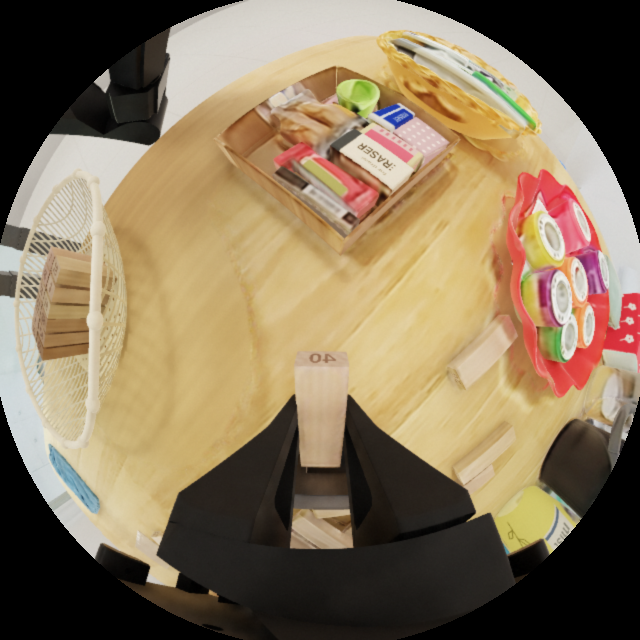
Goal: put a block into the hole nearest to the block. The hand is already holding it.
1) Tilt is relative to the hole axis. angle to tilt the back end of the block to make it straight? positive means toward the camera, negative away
+6.5°
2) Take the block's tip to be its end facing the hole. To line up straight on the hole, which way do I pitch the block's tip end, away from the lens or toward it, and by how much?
Away from the lens, 6.5°
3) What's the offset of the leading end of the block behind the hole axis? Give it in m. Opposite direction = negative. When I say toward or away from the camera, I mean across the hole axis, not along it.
-0.0010
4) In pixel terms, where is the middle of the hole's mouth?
(329, 460)
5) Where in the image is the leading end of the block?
(320, 458)
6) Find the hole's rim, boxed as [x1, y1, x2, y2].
[305, 447, 352, 473]
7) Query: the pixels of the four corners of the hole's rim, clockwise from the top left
(307, 447), (350, 447), (352, 473), (305, 473)
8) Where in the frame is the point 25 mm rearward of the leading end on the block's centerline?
(321, 429)
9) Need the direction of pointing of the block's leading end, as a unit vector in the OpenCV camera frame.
[-0.01, 0.95, 0.31]
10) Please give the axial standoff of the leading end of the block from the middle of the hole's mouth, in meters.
0.0038
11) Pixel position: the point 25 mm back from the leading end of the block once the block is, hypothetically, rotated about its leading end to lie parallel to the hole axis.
(320, 433)
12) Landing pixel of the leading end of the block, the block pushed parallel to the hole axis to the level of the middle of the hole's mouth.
(320, 461)
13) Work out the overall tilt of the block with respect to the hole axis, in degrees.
6.5
